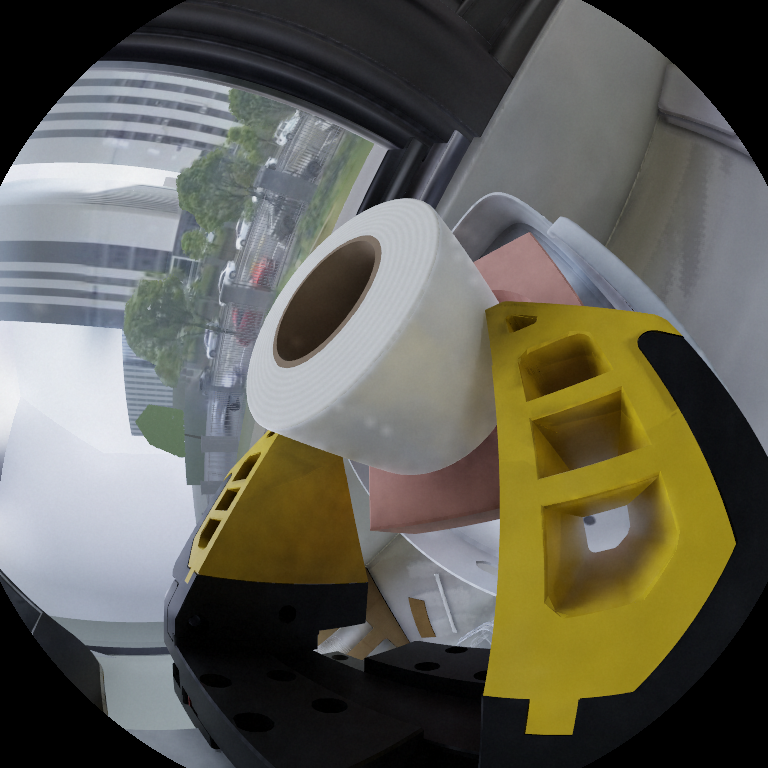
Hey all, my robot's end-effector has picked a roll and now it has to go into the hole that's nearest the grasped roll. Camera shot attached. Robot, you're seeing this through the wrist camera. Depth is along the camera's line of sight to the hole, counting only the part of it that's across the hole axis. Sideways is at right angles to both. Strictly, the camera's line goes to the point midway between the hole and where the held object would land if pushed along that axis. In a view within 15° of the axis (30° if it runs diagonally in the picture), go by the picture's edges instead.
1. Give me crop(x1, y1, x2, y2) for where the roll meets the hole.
crop(240, 170, 710, 640)
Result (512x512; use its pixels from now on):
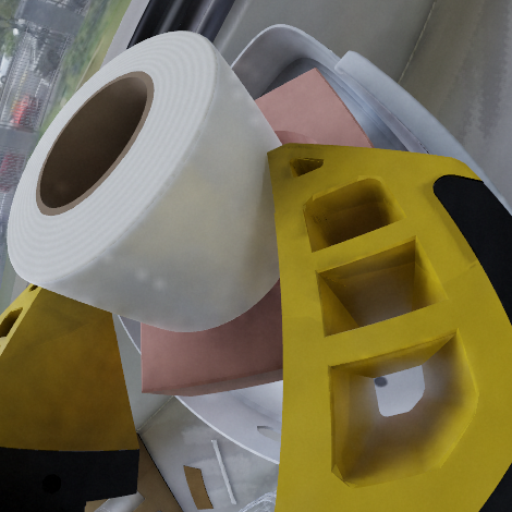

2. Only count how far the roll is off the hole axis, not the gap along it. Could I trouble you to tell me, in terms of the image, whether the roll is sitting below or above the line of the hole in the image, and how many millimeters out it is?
Below, 16.3 mm

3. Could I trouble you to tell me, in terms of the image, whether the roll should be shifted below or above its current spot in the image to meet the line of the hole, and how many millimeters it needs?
Above, 16.3 mm

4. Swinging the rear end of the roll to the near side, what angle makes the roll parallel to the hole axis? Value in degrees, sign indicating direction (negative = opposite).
-1
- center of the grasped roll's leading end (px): [197, 222]
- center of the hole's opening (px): [251, 203]
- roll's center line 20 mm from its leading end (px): [153, 187]
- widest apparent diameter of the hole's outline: 182 px
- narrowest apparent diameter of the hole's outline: 143 px
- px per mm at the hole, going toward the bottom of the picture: 2.8
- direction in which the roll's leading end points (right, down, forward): [0.63, 0.41, 0.66]
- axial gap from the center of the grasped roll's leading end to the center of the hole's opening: 20.8 mm
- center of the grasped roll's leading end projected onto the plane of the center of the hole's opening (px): [231, 249]
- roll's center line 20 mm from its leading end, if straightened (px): [152, 187]
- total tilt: 1°
